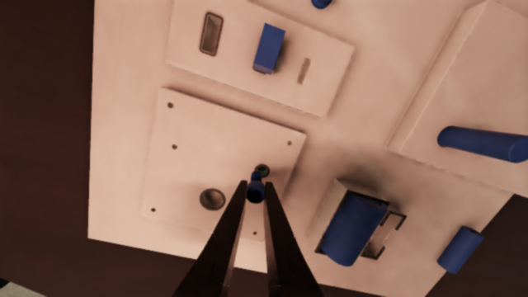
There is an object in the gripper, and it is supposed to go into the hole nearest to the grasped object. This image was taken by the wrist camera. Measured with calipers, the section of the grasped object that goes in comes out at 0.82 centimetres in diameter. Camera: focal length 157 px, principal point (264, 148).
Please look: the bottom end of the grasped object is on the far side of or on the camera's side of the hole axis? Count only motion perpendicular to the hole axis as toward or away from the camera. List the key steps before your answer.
Leading end at (256, 175), hole at (262, 171)
Gap along the axis ≈ 2.7 mm
Pushed straight in, it lands at (256, 174)
Its miss has a component of 2.5 px away from the camera
Scale that way ≈ 1.12 px/mm
Offset = 2.5 / 1.12 = 2.2 mm
Answer: Far side
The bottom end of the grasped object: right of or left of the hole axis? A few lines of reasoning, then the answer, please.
Leading end at (256, 175), hole at (262, 171)
Gap along the axis ≈ 2.7 mm
Pushed straight in, it lands at (256, 174)
Its miss has a component of 5.9 px left
Scale that way ≈ 1.23 px/mm
Offset = 5.9 / 1.23 = 4.8 mm
Answer: Left
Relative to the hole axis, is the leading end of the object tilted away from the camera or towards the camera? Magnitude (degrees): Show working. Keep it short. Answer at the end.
If it were straight, the object would be seen about 26° from end-on
It's seen about 26° from end-on
Its tail end leans 26 - 26 = 0°
Answer: 0°
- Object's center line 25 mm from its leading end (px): (256, 192)
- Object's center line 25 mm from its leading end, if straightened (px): (255, 193)
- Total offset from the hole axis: 5.3 mm
